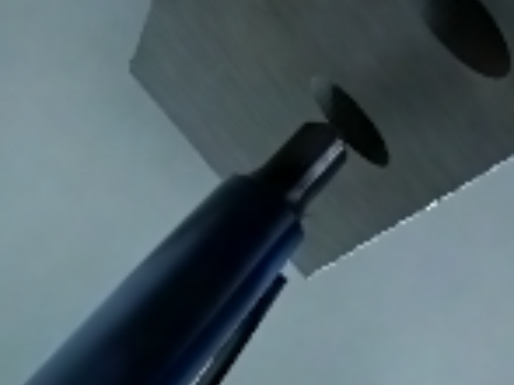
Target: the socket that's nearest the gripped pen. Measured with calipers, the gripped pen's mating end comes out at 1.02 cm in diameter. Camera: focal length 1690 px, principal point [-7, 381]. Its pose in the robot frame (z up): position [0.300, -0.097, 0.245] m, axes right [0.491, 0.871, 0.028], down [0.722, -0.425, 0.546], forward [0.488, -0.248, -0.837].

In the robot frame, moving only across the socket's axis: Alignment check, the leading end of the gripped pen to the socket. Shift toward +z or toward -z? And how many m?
-z, 0.003 m
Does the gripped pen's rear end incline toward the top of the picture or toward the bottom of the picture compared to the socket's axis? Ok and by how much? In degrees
down, 8°
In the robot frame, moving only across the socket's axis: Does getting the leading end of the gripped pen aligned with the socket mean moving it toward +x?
yes
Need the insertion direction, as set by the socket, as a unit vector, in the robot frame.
[-0.07, 0.93, -0.36]
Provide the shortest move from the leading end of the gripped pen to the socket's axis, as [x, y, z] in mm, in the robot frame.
[2.0, -1.0, -3.0]
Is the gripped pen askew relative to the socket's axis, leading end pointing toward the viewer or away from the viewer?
away
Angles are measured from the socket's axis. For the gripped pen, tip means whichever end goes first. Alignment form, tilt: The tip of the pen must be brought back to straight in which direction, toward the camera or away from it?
The tip must be brought back 8° toward the camera.
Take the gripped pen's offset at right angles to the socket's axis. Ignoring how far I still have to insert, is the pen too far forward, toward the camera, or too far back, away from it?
It's too far forward.
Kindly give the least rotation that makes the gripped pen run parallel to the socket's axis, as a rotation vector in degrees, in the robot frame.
[11, 0, -3]
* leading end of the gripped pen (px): [333, 132]
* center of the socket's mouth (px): [349, 121]
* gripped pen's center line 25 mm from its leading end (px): [175, 310]
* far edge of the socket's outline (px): [336, 132]
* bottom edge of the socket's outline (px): [387, 165]
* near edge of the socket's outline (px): [363, 110]
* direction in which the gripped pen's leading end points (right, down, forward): [0.66, -0.73, 0.18]
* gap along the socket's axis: 0.003 m
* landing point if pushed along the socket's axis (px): [356, 113]
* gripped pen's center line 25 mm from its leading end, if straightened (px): [145, 290]
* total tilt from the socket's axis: 11°
